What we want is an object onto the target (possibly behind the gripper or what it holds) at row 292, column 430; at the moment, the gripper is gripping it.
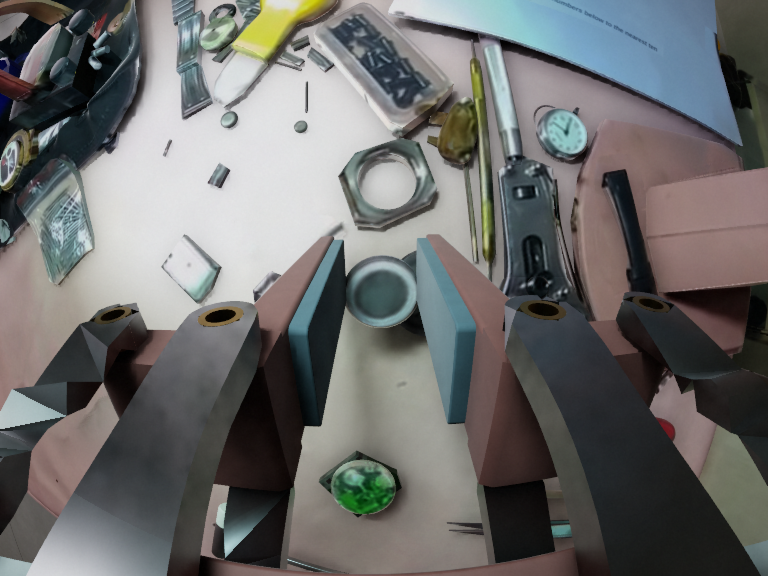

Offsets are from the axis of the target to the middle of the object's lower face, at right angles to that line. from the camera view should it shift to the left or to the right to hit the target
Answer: to the right
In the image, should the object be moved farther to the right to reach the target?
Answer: Yes
